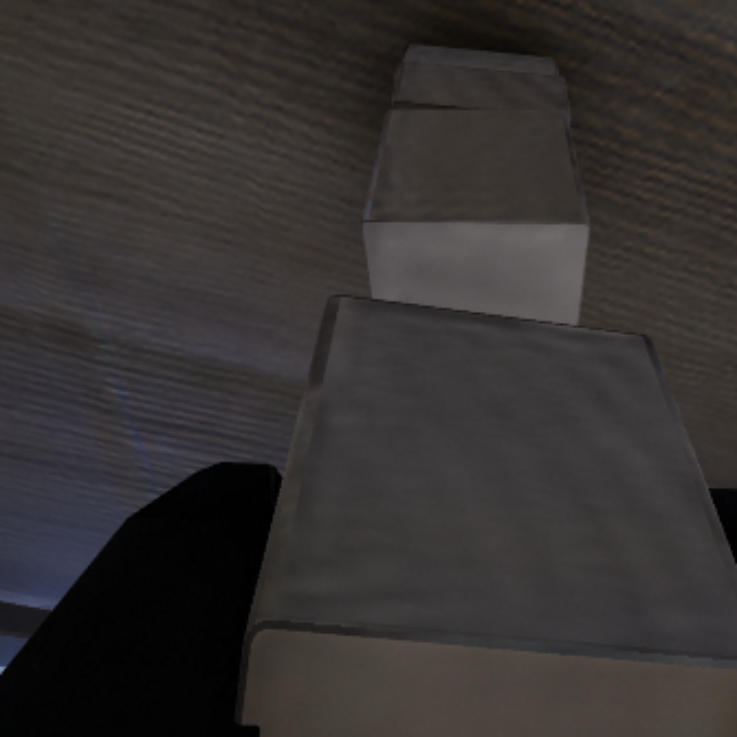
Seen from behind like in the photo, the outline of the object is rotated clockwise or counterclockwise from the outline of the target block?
clockwise

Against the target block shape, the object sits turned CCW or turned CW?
CW

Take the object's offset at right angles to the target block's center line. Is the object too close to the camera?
Yes.

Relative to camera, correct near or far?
Far

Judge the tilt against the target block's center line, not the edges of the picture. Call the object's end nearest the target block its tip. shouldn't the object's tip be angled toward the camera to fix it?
yes

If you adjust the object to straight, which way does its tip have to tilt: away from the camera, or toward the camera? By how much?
Toward the camera, 11 degrees

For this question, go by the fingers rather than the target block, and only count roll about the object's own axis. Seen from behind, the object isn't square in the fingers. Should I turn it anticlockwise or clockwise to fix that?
anticlockwise

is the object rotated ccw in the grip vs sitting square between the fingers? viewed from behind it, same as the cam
no

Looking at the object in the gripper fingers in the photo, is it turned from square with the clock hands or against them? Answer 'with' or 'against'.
with
